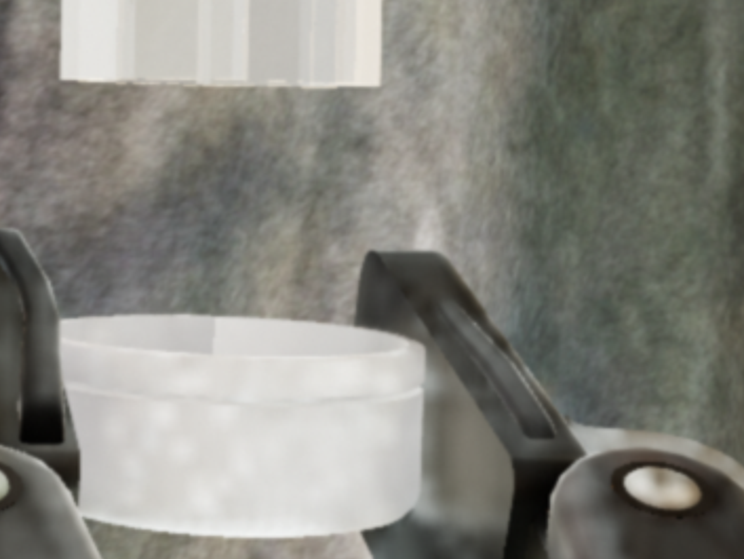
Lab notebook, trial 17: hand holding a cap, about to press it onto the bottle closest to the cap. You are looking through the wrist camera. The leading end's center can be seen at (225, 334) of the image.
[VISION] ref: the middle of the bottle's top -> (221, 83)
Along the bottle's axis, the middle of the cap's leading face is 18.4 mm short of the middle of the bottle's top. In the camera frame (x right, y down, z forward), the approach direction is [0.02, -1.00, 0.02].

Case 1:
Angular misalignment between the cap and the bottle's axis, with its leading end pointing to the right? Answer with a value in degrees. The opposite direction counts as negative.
0
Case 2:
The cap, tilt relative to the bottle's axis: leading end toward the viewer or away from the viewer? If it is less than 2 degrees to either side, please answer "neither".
neither
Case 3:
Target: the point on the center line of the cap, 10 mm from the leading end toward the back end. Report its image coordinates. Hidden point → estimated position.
(221, 471)
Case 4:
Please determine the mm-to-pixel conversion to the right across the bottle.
13.7
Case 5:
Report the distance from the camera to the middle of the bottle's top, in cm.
15.7 cm
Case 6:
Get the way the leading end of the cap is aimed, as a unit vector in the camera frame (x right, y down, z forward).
[0.03, -1.00, 0.01]
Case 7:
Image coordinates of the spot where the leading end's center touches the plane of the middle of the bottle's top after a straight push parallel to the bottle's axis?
(230, 83)
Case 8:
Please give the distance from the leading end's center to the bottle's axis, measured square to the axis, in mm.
0.7 mm
